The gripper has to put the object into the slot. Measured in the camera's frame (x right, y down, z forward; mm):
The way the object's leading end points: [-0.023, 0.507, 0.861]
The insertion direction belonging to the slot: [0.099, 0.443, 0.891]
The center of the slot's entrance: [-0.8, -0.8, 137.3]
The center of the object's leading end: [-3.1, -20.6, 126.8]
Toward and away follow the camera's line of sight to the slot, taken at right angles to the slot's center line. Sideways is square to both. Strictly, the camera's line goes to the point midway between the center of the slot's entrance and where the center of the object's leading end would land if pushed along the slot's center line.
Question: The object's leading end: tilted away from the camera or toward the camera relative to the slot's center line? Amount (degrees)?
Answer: toward, 2.7°
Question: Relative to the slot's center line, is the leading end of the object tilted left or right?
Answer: left
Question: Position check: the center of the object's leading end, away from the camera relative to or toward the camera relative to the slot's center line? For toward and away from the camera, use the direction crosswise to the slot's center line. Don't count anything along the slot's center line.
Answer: away
